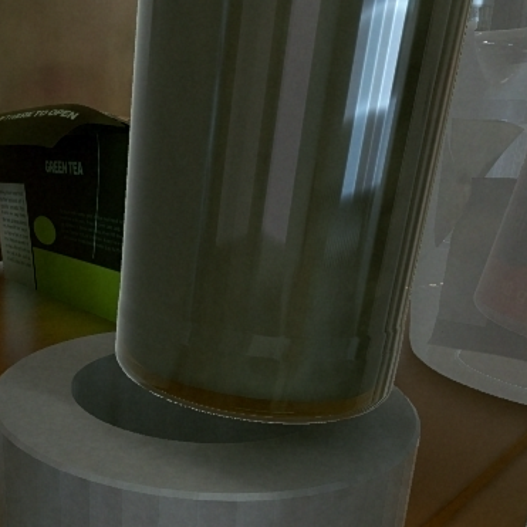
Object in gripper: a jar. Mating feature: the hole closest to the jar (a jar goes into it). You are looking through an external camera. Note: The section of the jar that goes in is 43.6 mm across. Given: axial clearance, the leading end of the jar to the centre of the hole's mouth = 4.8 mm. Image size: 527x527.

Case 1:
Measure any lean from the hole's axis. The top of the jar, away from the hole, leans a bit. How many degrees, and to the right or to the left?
3° to the right

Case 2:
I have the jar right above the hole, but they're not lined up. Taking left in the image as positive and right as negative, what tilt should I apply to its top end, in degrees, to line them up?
3°

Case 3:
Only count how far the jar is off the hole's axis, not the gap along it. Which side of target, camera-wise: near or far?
Near.

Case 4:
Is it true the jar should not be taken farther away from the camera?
No

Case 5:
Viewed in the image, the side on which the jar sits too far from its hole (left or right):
Right

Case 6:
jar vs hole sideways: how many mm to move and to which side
8 mm, left

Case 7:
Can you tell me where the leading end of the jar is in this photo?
[247, 371]

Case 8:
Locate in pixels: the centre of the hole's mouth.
[196, 384]

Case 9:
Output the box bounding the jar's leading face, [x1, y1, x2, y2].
[116, 333, 387, 429]

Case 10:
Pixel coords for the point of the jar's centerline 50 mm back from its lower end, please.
[291, 35]

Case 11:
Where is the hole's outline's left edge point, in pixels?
[74, 375]

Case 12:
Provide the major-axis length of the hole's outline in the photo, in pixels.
258 px

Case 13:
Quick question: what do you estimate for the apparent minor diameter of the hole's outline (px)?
97 px

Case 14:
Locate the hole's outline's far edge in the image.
[203, 346]

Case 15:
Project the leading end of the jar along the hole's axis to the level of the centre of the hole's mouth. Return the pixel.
[244, 398]
